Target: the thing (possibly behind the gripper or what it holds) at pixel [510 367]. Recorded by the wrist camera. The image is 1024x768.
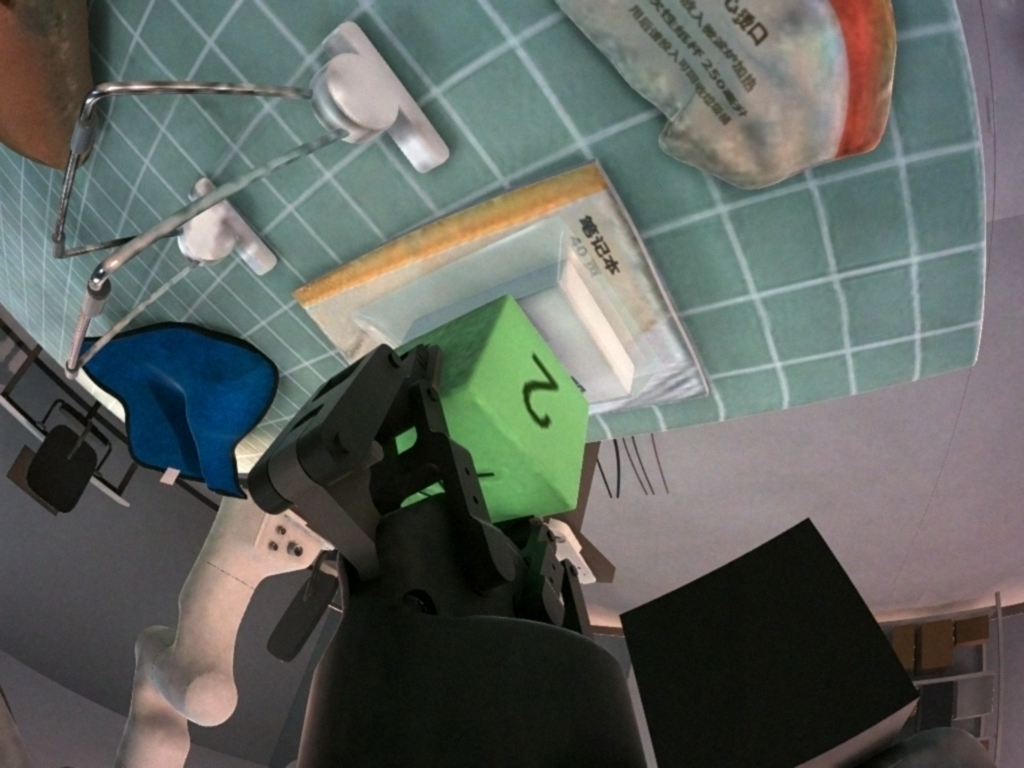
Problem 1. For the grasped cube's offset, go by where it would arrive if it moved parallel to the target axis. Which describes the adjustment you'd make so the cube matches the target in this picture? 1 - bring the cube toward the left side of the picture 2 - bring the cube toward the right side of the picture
2
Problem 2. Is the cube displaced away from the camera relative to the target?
No
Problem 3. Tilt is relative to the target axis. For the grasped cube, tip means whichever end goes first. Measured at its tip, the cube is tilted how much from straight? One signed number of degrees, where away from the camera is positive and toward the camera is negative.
+14.4°
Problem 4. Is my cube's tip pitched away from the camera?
Yes.
